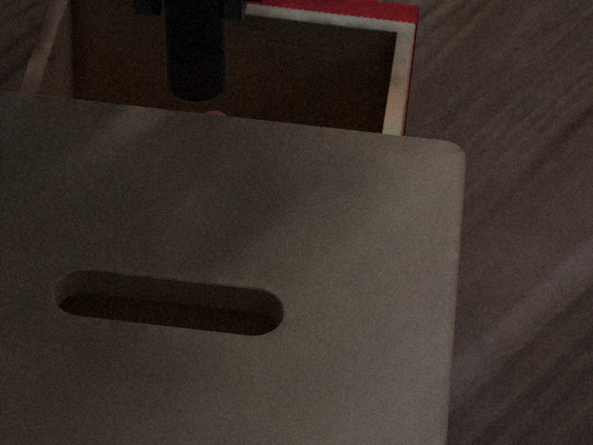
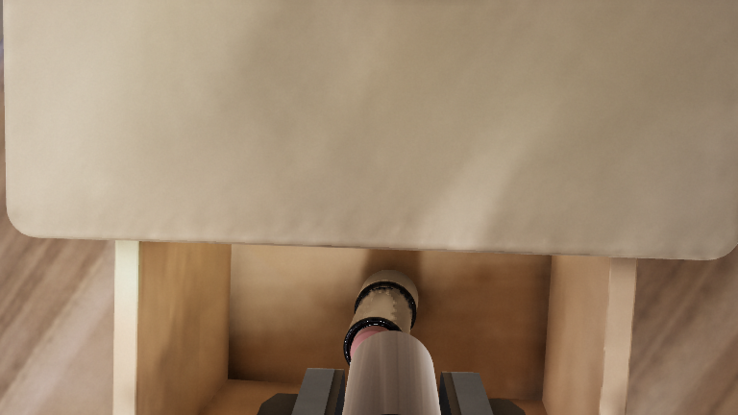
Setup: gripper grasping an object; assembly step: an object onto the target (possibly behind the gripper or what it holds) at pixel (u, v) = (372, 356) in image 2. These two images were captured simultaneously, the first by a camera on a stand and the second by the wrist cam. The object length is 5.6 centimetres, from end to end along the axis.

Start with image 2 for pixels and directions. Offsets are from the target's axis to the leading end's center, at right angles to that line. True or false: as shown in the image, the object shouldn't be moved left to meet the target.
False

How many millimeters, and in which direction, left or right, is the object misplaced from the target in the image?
5.1 mm, right

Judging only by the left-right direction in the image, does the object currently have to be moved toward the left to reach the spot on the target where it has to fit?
Yes

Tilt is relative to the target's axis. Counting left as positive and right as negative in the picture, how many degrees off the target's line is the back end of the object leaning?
-3.3°

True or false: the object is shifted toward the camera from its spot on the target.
True

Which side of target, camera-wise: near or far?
Near.
